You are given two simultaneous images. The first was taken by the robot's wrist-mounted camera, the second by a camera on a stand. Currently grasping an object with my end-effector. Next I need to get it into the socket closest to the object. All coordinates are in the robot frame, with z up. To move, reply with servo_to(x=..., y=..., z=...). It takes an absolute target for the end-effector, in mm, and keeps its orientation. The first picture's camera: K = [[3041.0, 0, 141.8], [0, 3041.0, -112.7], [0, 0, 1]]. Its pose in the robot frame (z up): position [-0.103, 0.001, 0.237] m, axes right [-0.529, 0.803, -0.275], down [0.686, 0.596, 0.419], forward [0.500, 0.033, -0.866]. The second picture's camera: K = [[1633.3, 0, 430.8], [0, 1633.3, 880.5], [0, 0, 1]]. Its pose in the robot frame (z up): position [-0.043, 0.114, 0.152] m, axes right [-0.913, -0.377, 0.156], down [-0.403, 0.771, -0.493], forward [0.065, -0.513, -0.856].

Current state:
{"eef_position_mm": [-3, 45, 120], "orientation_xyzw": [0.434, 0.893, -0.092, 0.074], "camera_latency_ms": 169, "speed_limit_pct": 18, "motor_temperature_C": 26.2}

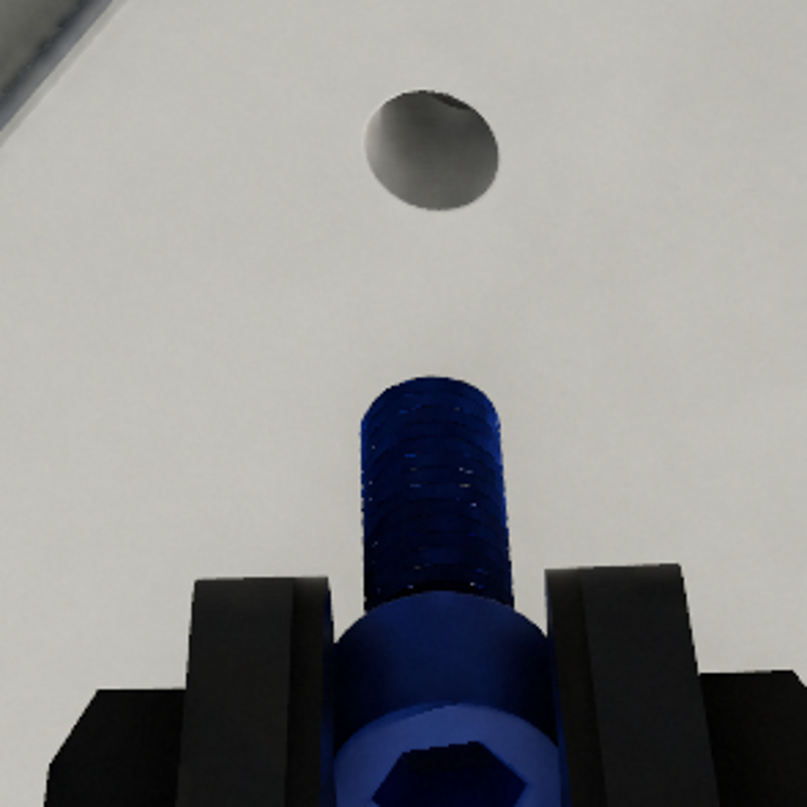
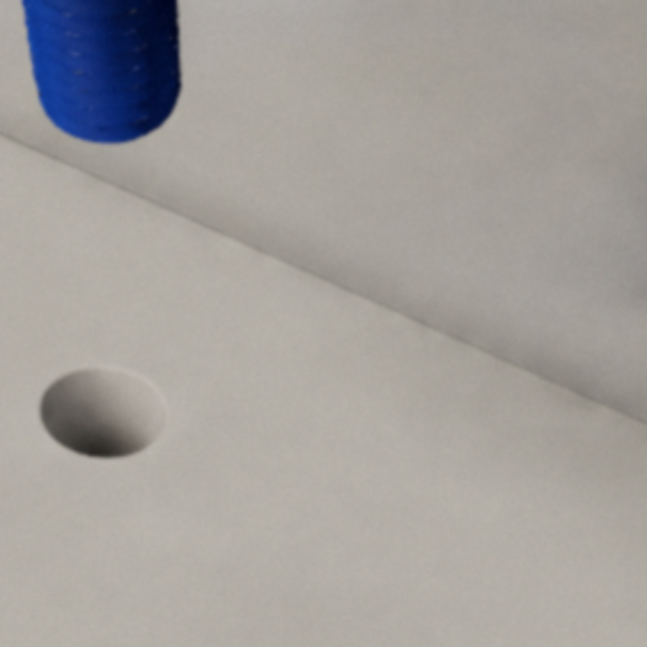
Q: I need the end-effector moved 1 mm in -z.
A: servo_to(x=-3, y=45, z=119)
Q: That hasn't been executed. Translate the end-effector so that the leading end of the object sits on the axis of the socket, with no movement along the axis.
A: servo_to(x=0, y=40, z=120)
